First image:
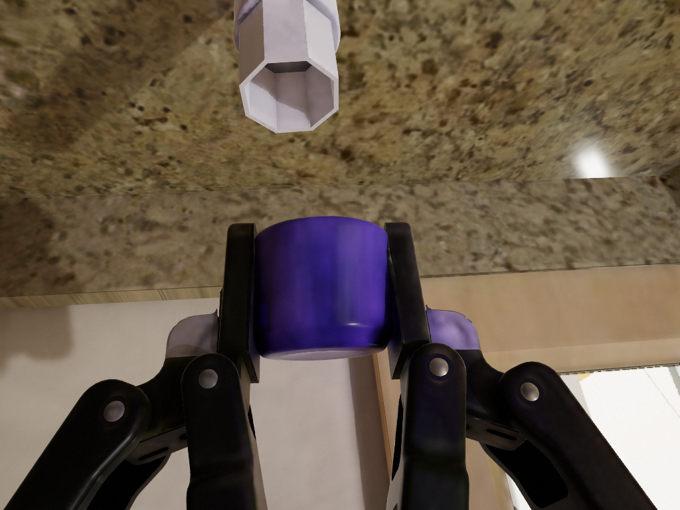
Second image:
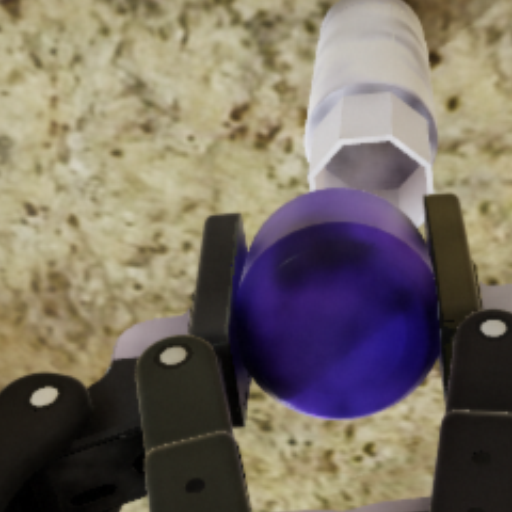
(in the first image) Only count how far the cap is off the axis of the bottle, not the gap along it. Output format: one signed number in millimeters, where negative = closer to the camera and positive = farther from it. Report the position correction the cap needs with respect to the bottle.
-6.3
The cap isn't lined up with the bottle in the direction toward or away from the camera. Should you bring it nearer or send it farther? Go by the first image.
Nearer
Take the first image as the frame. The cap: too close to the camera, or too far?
Too far
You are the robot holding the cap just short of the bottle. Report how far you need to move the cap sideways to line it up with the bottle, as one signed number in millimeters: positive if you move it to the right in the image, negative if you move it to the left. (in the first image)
-5.4 mm
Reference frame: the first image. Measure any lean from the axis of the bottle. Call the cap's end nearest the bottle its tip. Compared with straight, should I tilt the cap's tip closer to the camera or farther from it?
Farther from the camera.
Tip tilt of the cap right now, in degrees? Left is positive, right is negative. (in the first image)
-2°
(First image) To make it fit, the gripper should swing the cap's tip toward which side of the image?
Left
